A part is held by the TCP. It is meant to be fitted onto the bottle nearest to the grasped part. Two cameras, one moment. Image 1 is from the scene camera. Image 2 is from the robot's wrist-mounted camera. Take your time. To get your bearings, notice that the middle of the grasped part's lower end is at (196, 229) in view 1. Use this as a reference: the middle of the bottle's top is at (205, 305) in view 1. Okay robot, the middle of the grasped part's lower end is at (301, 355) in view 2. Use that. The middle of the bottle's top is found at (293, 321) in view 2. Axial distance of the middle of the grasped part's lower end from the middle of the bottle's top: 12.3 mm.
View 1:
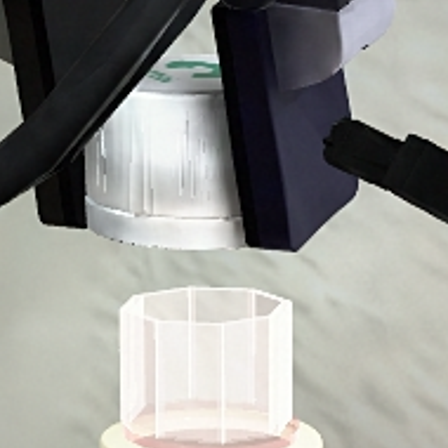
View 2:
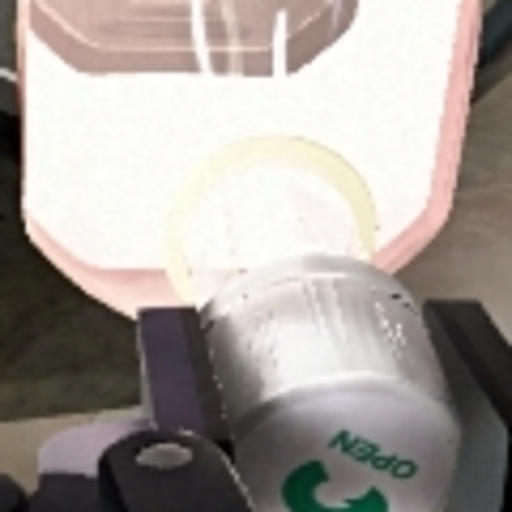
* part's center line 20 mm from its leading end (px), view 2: (327, 462)
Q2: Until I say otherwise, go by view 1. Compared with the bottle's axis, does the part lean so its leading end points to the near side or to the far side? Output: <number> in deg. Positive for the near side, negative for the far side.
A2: 0
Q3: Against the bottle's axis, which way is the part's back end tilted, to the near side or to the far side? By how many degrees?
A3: 0°
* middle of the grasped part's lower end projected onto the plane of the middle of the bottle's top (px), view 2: (288, 298)
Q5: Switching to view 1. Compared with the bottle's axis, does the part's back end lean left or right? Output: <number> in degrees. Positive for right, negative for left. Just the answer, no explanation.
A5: -1
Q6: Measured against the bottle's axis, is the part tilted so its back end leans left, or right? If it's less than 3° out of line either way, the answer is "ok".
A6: ok
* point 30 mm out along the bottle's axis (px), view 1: (203, 103)
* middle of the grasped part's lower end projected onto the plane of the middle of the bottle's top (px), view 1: (197, 311)
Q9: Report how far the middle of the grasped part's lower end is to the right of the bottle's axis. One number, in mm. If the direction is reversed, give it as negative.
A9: -1.2
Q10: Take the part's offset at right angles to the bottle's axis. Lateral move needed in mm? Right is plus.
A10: 1.2 mm
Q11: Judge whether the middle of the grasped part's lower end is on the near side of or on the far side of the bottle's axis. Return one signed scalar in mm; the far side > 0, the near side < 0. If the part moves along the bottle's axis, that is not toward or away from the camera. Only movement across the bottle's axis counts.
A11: -3.8
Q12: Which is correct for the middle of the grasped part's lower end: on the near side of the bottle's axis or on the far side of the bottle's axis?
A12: near side
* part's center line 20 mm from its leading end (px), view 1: (193, 93)
